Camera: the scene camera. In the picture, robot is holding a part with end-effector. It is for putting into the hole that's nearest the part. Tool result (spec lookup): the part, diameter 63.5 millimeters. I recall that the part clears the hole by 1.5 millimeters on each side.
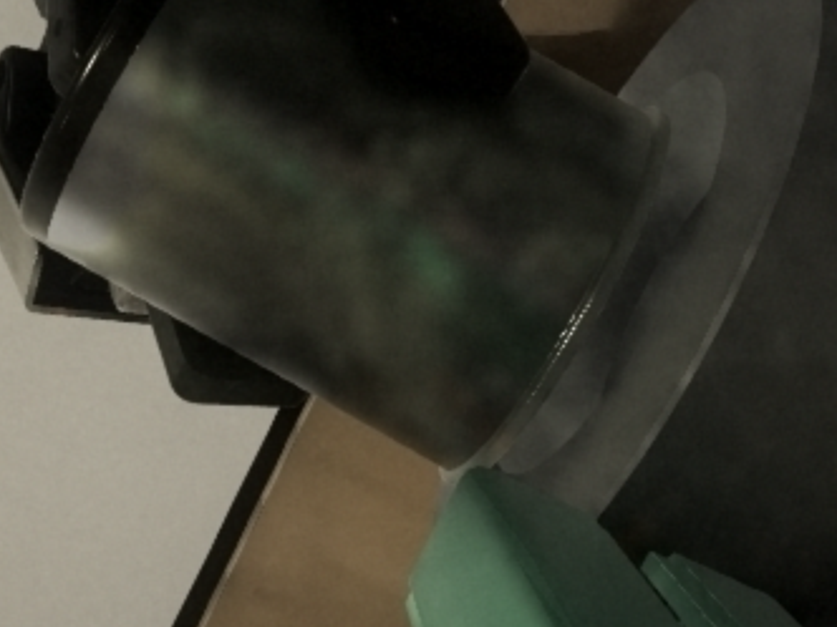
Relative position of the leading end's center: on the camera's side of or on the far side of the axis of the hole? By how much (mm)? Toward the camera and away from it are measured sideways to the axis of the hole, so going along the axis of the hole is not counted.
1.3 mm to the far side

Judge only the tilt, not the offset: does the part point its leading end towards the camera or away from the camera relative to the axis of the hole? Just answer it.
towards

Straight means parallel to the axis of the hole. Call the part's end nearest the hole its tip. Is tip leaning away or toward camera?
toward
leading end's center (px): (558, 297)
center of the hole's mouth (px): (601, 268)
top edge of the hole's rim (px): (703, 70)
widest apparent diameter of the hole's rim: 450 px
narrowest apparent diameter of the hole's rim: 120 px
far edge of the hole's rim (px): (554, 247)
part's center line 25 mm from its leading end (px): (411, 213)
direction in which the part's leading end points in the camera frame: [0.85, 0.49, 0.21]
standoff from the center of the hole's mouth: 3.6 mm
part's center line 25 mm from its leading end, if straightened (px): (408, 221)
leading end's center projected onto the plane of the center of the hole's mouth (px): (579, 307)
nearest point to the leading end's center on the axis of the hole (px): (581, 257)
